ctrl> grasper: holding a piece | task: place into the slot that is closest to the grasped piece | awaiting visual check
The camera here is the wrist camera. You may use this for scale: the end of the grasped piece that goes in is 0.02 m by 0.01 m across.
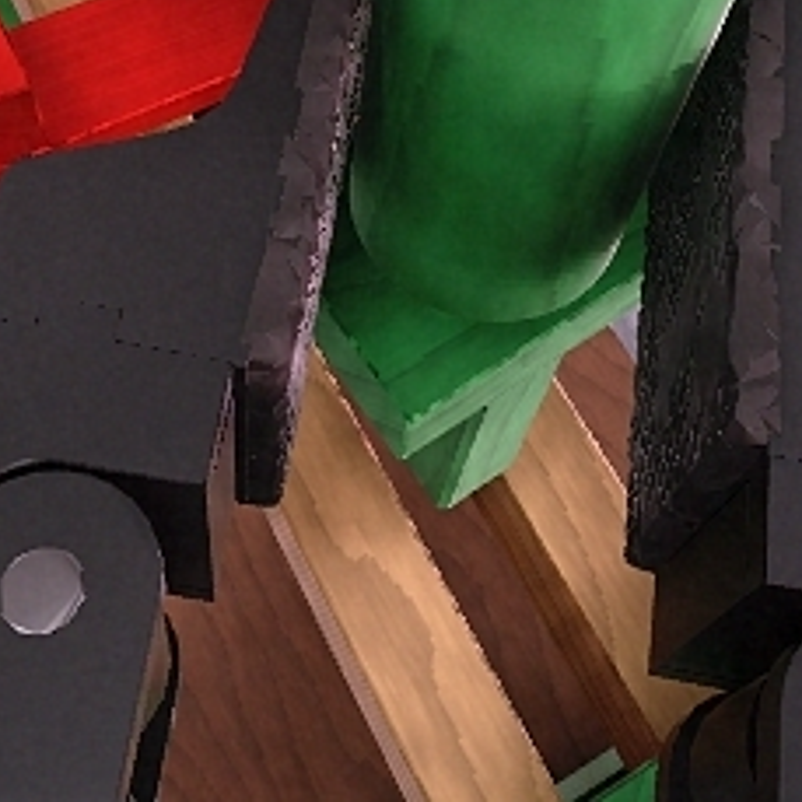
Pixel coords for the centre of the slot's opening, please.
[400, 398]
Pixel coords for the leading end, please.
[423, 412]
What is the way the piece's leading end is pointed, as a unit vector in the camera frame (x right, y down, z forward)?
[-0.11, 0.58, 0.81]
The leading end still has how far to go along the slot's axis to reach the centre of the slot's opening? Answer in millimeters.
3.3 mm
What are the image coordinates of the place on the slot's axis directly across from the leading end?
[402, 388]
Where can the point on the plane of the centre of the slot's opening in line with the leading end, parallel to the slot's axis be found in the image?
[420, 422]
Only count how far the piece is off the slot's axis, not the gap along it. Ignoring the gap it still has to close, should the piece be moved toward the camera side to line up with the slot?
No
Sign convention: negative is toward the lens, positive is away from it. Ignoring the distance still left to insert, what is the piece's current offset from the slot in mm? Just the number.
-2.0
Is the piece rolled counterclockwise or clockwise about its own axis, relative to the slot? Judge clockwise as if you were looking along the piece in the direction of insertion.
Counterclockwise
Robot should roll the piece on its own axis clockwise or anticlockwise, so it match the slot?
clockwise
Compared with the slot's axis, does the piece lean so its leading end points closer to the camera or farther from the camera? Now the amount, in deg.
Closer, 4.1°
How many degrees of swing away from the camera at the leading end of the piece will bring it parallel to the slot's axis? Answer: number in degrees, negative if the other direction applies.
4.1
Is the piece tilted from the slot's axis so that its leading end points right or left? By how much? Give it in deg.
Left, 0.1°
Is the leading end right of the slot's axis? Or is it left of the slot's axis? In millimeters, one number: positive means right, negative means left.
2.8
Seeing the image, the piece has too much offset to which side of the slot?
The right
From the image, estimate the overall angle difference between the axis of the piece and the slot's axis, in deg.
4.1°
